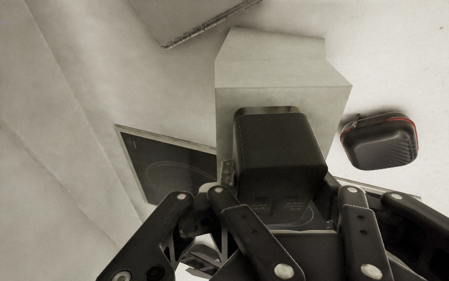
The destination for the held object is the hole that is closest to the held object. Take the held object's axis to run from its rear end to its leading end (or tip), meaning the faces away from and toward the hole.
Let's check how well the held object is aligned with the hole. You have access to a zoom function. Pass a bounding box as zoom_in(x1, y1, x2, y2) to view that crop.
zoom_in(180, 80, 350, 250)
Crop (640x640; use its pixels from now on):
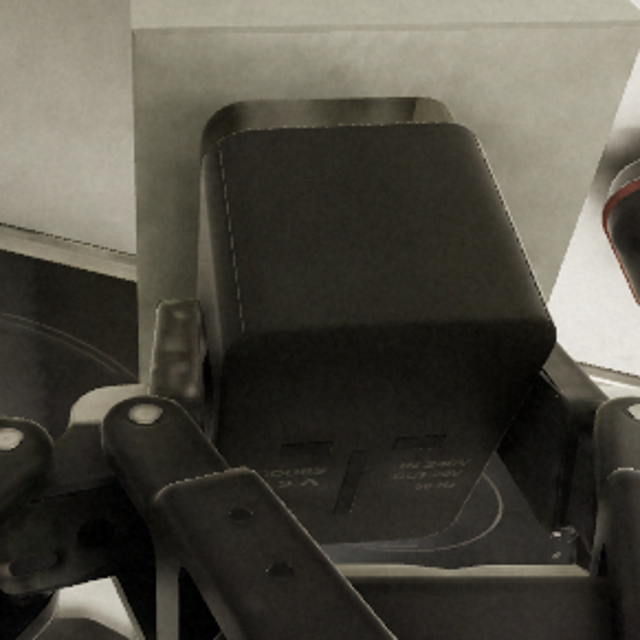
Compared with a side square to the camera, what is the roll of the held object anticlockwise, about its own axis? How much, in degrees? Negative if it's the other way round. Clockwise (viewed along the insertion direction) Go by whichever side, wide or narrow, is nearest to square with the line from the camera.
-14
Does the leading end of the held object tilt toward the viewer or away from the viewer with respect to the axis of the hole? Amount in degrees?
Toward, 10 degrees
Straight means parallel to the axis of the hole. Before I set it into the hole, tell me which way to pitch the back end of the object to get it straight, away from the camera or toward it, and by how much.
Toward the camera by 10°
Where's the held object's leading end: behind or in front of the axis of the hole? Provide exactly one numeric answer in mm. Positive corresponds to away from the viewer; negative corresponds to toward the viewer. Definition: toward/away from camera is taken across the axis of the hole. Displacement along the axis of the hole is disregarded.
-8.2
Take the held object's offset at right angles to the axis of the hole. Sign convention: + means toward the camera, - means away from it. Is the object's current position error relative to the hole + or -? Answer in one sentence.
The error is +.
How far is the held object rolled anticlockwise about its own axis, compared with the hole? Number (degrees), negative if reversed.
1
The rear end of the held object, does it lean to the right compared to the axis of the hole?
No
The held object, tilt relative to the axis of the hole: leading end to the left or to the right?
Right
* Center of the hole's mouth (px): [312, 256]
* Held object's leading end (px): [318, 267]
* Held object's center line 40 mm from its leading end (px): [358, 454]
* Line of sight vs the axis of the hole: 42 degrees
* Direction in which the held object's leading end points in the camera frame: [-0.05, -0.75, 0.66]
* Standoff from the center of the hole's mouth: 12.6 mm
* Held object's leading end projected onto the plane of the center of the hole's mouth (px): [308, 226]
